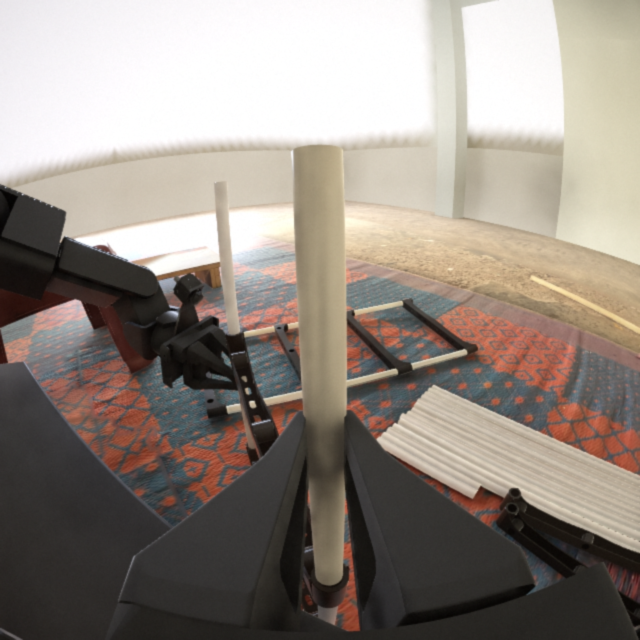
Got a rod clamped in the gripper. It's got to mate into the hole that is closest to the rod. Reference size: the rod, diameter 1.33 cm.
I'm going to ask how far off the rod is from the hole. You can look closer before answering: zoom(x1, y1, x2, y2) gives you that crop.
zoom(280, 510, 380, 610)
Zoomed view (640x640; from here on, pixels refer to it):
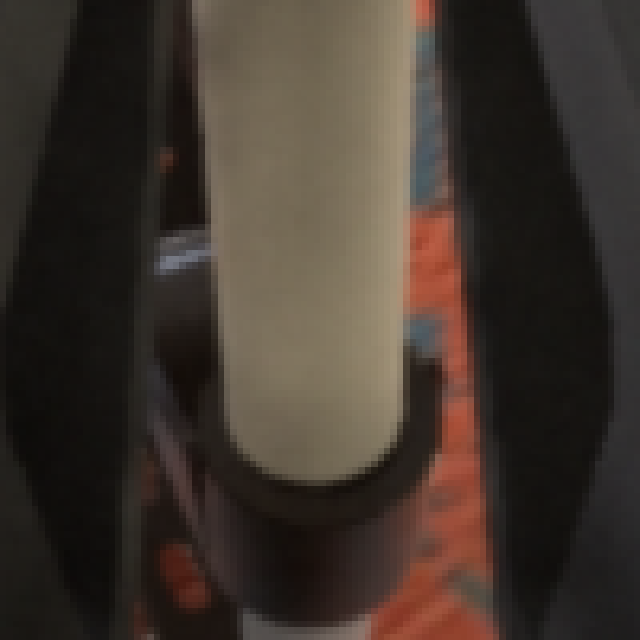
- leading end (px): (314, 413)
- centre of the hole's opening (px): (319, 421)
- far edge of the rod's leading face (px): (317, 345)
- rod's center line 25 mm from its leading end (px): (310, 250)
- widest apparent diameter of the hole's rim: 174 px
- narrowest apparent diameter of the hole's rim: 146 px
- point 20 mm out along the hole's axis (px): (323, 331)
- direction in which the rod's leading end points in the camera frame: [0.03, 0.96, 0.28]
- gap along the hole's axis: 1.7 mm
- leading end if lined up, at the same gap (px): (319, 414)
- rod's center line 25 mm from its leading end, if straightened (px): (319, 295)
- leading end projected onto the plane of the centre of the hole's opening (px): (314, 420)
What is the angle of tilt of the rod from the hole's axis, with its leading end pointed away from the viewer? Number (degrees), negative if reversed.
-8.6
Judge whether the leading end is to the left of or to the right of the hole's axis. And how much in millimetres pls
0.4 mm left
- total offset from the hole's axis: 0.4 mm
